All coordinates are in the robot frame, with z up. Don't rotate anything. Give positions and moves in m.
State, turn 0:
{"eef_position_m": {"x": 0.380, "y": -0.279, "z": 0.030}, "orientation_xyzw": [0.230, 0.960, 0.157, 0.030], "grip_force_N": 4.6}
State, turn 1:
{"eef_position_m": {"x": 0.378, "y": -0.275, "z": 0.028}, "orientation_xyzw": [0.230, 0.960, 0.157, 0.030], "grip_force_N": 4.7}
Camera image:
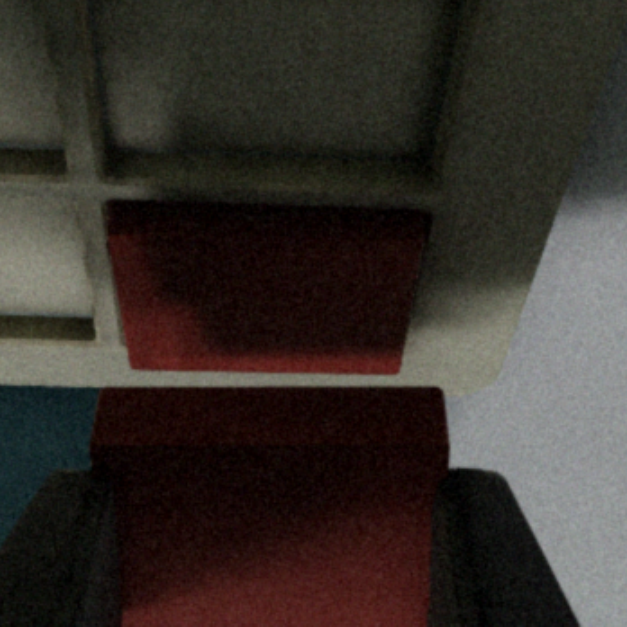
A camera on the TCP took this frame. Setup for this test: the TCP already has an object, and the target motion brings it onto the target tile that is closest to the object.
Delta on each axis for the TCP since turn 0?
{"x": -0.002, "y": 0.004, "z": -0.002}
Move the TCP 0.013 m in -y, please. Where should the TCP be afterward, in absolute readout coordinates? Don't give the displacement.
{"x": 0.378, "y": -0.288, "z": 0.028}
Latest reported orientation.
[0.230, 0.960, 0.157, 0.030]
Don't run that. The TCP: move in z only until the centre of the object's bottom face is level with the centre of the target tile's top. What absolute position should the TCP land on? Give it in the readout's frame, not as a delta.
{"x": 0.378, "y": -0.275, "z": 0.012}
